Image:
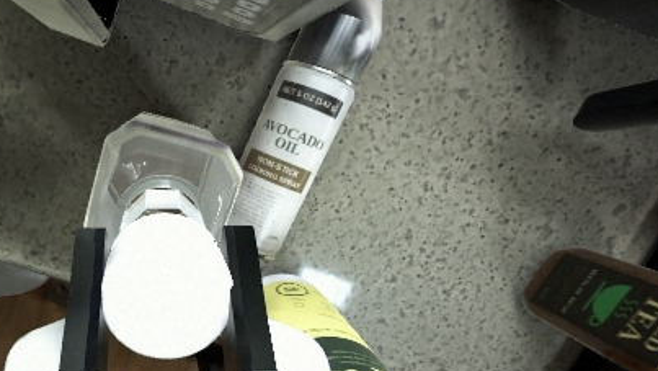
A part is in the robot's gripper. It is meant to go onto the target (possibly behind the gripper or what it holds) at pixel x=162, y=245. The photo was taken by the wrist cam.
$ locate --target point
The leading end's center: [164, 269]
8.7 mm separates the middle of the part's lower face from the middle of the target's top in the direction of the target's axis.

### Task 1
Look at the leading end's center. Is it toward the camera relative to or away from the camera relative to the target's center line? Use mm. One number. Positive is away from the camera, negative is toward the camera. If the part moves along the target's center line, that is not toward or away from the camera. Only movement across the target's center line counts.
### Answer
4.1

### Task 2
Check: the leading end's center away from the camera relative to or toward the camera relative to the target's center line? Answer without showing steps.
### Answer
away

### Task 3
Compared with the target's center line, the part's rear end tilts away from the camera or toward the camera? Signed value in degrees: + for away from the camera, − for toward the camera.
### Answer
-2

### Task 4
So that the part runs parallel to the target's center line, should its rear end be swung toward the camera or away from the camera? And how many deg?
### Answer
away, 2°

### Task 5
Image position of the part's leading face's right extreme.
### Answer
[223, 267]

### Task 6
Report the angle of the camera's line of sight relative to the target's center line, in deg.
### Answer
19°

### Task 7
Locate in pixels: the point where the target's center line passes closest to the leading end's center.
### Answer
[163, 255]

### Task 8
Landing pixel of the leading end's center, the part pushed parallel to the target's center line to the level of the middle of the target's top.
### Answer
[164, 258]

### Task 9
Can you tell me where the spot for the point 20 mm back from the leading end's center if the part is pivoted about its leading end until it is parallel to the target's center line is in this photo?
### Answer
[165, 303]
